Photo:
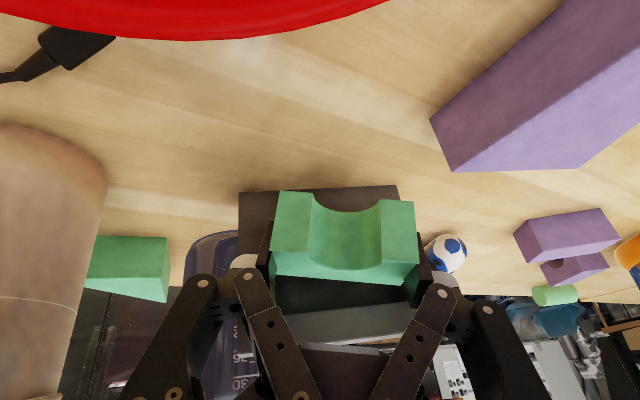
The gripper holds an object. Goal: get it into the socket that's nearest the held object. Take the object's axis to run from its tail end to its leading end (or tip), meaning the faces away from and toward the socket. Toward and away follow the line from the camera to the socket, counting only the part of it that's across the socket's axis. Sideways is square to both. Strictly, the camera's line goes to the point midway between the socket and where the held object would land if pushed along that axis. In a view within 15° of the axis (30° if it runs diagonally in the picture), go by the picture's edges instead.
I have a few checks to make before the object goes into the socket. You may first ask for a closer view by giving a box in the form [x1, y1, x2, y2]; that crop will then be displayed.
[200, 140, 440, 380]
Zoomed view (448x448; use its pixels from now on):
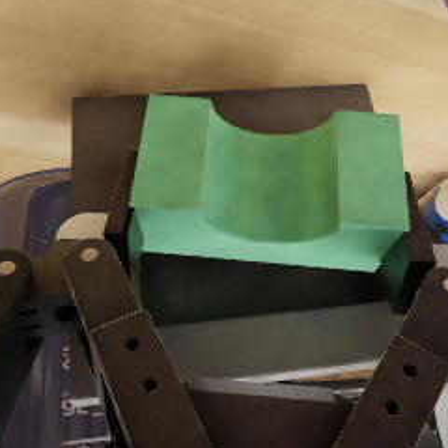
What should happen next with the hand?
Swing the object's tail end 3.7° right, pivoting on its leading end. Roll it 12.0° counterclockwise, as seen from its tail end. Shift the object 5.0 mm right and 11.0 mm to the near side. Then slide it straight in.
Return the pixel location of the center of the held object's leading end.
(260, 208)
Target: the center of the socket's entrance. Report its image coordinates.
(259, 249)
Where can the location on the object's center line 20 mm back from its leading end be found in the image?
(266, 182)
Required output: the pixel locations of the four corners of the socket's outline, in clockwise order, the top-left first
(135, 200), (357, 183), (389, 301), (142, 328)
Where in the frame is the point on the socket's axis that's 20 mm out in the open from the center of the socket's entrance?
(269, 227)
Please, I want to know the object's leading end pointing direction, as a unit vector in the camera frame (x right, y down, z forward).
[-0.03, 0.53, 0.85]
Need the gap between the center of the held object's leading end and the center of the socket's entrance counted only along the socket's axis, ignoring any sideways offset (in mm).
5.7
